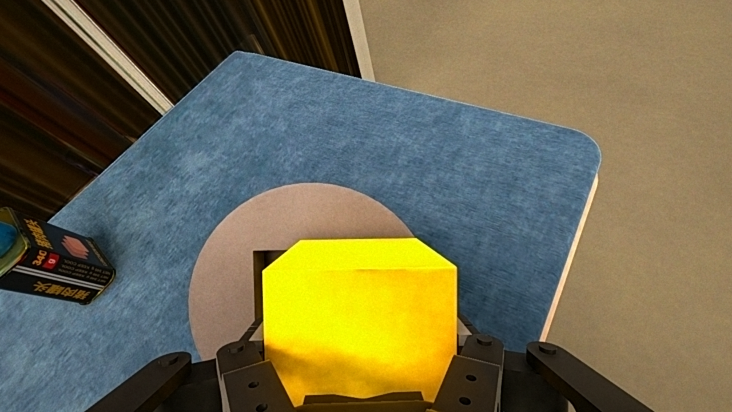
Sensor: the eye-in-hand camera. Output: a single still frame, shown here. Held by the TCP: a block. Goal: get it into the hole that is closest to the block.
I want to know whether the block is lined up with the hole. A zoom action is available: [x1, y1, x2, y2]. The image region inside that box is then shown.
[170, 72, 510, 412]
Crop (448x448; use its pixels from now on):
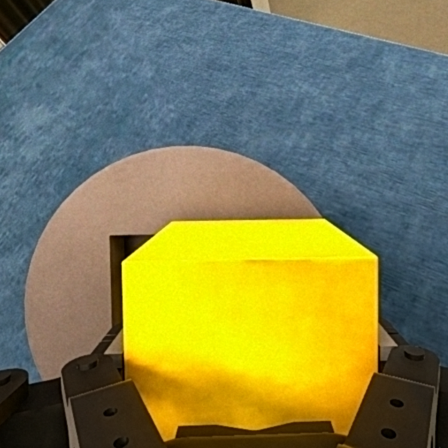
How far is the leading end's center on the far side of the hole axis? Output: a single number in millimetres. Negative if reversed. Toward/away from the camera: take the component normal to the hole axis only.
-14.4
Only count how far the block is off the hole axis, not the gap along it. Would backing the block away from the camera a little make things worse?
No
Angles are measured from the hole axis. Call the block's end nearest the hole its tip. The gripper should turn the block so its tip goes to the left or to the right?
So the tip goes to the right.
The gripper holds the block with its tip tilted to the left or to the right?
The tip is tilted to the left.
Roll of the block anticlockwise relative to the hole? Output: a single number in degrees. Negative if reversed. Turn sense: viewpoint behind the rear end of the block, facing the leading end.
0
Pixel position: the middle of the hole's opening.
(187, 309)
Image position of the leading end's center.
(249, 295)
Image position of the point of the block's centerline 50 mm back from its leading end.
(251, 350)
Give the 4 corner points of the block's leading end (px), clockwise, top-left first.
(171, 221), (325, 218), (325, 368), (174, 373)
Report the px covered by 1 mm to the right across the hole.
2.2
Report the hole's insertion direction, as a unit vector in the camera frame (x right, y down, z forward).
[-0.01, -0.03, 1.00]
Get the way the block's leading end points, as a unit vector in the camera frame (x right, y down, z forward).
[-0.03, -0.04, 1.00]
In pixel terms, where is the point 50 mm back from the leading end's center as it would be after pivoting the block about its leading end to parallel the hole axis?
(247, 349)
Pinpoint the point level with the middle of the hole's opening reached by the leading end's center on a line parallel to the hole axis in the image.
(249, 294)
